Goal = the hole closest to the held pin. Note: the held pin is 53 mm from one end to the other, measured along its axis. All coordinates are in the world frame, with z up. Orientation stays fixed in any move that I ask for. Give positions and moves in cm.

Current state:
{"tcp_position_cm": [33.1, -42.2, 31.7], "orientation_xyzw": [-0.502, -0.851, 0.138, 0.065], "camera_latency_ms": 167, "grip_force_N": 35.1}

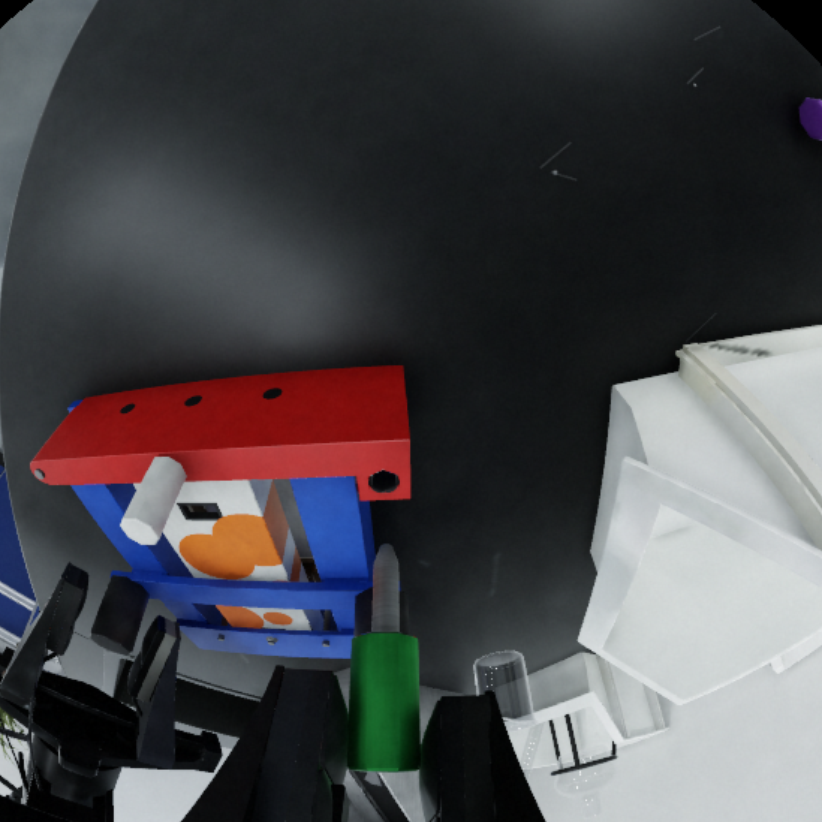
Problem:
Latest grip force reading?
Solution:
35.1 N
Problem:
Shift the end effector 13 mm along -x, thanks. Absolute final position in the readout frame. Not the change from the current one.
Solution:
[31.8, -42.2, 31.7]
